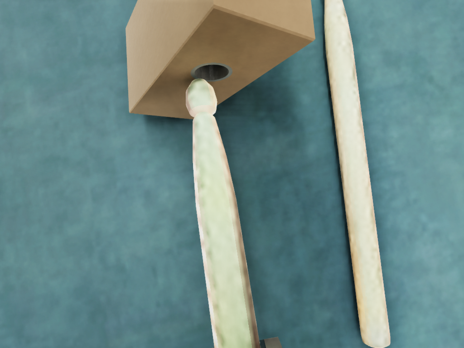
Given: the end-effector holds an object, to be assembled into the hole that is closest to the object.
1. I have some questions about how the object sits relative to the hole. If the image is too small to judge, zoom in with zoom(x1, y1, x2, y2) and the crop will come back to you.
zoom(140, 30, 290, 180)
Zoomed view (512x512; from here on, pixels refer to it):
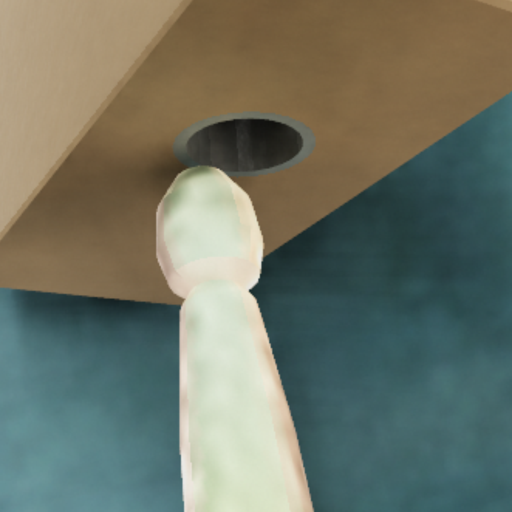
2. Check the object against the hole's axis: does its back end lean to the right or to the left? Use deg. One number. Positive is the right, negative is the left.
+4
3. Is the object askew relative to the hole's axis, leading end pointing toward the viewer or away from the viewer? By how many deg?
10 degrees away
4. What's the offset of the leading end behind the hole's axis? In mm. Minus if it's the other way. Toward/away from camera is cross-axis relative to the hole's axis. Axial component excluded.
+3.4
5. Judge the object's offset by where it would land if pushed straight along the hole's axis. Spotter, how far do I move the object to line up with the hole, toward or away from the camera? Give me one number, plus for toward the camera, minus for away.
+3.4 mm
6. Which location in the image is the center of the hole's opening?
(244, 146)
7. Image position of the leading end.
(198, 170)
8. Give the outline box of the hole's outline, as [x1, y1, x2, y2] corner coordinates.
[185, 118, 303, 171]
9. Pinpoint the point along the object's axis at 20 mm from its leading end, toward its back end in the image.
(218, 306)
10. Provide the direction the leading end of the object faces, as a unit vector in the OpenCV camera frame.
[-0.16, -0.95, 0.27]
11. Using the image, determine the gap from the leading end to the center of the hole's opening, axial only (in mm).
1.4
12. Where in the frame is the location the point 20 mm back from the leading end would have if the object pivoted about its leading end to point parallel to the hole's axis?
(208, 317)
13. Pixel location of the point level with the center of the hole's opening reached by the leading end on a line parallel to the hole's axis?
(197, 160)
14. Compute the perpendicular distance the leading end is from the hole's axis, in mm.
7.1
